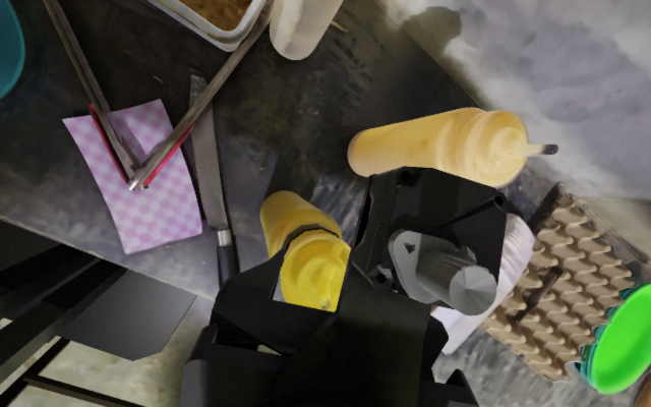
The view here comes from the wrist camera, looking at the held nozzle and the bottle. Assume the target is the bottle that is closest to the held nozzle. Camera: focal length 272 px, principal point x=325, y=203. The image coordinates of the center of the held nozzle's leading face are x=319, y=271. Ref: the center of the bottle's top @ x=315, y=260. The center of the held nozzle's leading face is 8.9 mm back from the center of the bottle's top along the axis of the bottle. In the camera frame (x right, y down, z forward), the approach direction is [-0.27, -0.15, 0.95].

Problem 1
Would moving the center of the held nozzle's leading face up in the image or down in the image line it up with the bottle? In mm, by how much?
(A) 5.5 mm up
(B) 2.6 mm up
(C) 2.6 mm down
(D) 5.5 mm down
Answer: A
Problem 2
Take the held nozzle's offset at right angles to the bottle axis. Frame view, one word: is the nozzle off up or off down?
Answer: down
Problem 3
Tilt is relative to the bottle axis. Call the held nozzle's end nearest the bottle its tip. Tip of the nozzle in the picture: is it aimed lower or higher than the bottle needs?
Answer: lower
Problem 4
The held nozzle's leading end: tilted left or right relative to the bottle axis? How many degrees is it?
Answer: 10.4° right
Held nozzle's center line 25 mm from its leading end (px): x=322, y=284
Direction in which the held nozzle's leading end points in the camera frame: [-0.09, -0.09, 0.99]
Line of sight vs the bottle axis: 24.5°
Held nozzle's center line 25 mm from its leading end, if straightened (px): x=329, y=286
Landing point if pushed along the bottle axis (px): x=316, y=267
